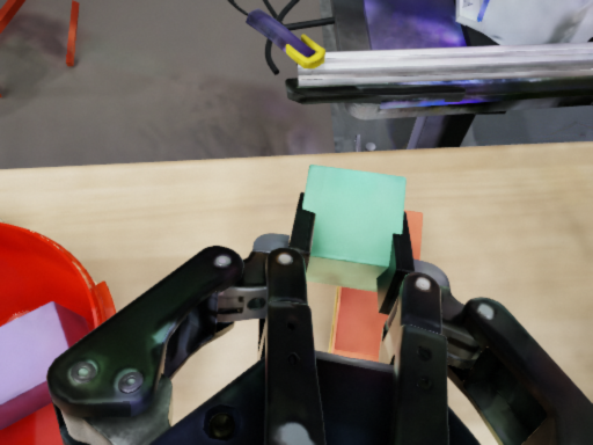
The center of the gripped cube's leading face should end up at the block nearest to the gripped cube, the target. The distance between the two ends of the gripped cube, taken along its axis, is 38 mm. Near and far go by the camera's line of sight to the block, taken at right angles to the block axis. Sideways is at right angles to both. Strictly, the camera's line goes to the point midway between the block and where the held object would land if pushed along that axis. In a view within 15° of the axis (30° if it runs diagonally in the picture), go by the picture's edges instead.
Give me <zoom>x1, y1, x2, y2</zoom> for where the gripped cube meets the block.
<zoom>180, 140, 480, 440</zoom>
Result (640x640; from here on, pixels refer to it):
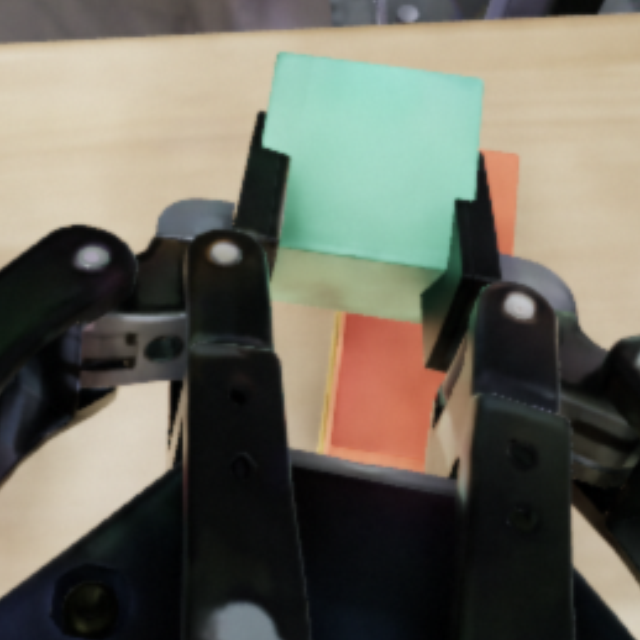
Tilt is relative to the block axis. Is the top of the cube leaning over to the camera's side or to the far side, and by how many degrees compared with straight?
To the camera's side, 3.5 degrees.
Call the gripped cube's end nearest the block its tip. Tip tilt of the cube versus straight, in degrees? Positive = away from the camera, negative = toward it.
+3.5°
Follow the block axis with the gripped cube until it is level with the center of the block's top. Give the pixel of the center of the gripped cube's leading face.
[336, 271]
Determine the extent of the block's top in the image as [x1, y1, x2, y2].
[328, 131, 521, 475]
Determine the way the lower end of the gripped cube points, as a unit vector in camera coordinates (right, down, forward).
[-0.01, 0.36, 0.93]
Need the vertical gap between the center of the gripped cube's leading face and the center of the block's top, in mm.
26.7
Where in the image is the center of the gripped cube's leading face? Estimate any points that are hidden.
[344, 227]
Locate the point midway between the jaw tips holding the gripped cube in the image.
[357, 172]
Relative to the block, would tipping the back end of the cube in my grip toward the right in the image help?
No
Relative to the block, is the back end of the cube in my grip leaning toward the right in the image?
Yes
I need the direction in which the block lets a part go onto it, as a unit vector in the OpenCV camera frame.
[0.02, 0.43, 0.90]
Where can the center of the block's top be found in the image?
[431, 289]
